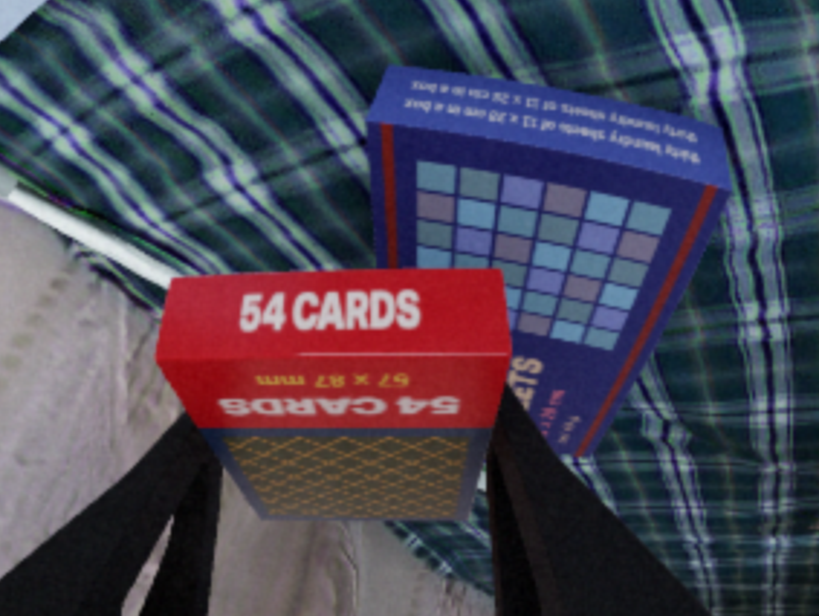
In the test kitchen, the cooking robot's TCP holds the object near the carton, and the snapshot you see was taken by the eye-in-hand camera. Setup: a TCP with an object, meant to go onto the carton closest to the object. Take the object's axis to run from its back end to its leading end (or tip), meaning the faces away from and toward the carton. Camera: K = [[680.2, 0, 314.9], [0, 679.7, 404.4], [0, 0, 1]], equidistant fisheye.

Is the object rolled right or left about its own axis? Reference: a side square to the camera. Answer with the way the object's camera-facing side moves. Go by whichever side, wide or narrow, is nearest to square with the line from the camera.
Left

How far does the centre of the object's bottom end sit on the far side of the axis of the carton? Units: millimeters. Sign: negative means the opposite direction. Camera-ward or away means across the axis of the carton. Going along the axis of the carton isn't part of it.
4

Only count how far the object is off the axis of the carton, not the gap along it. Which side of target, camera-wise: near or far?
Far.

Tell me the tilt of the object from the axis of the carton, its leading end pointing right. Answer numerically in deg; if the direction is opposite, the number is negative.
-13.7

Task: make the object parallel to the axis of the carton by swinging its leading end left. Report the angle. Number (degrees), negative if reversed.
-13.7
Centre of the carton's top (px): [513, 335]
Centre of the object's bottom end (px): [352, 389]
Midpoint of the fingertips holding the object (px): [349, 404]
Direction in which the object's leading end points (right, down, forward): [0.05, -0.90, 0.44]
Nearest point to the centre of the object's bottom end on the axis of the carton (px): [498, 417]
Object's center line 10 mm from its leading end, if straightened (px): [340, 427]
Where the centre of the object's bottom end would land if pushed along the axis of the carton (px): [376, 312]
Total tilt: 13.7°
